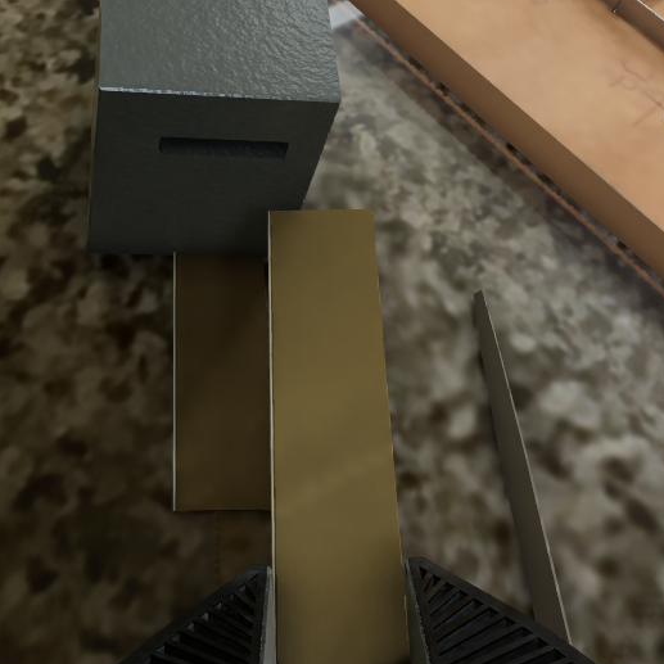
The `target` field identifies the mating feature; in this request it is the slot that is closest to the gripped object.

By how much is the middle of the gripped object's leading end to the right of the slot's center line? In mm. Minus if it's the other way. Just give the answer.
20.5
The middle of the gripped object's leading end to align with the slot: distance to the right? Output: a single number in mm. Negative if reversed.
-20.5
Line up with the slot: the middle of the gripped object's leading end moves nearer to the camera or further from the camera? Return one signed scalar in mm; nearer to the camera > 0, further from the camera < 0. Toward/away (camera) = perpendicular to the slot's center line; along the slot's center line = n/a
9.5
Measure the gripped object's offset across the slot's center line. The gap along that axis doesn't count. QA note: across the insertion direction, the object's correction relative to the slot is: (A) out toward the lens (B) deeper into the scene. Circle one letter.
A
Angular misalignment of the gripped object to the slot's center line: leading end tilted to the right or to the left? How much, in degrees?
right, 4 deg
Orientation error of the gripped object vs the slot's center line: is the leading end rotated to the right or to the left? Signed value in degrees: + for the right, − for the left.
4
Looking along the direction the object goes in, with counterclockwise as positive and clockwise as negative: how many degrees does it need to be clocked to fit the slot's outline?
-11°
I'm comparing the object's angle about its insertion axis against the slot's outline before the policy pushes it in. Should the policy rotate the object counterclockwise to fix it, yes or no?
No.
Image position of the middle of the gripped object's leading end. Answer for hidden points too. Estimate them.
[320, 210]
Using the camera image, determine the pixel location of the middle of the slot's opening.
[223, 148]
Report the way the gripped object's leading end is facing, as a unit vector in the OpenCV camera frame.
[-0.02, -0.79, 0.61]
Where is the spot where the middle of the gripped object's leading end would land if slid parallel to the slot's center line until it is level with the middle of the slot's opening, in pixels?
[314, 163]
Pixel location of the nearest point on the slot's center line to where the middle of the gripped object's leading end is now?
[226, 196]
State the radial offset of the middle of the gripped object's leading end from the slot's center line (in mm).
22.6 mm
